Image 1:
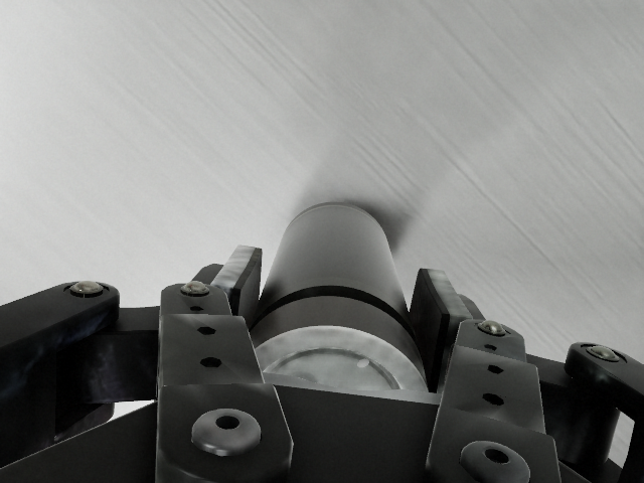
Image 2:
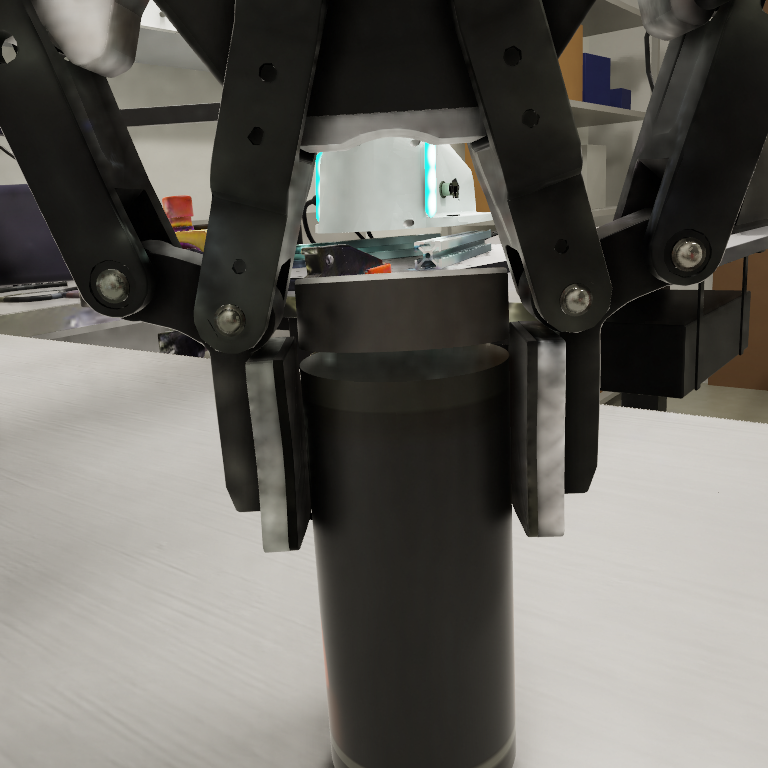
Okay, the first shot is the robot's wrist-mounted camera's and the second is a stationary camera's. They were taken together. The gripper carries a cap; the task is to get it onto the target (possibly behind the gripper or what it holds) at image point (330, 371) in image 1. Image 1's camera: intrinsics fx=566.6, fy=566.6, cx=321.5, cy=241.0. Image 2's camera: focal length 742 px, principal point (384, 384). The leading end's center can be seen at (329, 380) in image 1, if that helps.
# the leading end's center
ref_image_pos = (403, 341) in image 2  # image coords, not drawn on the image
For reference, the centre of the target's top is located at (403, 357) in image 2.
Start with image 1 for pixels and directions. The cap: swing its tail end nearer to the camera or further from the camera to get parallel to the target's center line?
nearer
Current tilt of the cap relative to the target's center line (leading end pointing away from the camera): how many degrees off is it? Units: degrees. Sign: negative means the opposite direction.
-5.8
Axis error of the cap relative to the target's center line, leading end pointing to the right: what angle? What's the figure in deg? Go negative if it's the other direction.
0.7
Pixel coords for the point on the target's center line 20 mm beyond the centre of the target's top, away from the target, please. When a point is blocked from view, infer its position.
(329, 423)
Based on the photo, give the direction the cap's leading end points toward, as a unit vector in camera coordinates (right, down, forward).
[0.04, -0.36, 0.93]
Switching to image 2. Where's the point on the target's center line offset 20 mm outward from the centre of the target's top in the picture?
(398, 252)
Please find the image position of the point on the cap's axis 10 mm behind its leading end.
(401, 289)
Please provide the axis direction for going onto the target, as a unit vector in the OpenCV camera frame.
[0.06, 0.97, 0.24]
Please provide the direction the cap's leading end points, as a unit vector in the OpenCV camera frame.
[0.06, 0.99, 0.14]
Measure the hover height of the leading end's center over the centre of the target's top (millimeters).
3.0 mm
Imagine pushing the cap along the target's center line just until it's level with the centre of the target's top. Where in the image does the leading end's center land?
(404, 356)
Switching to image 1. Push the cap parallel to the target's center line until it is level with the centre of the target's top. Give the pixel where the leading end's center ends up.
(329, 373)
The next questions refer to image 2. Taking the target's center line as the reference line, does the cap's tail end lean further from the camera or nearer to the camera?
further
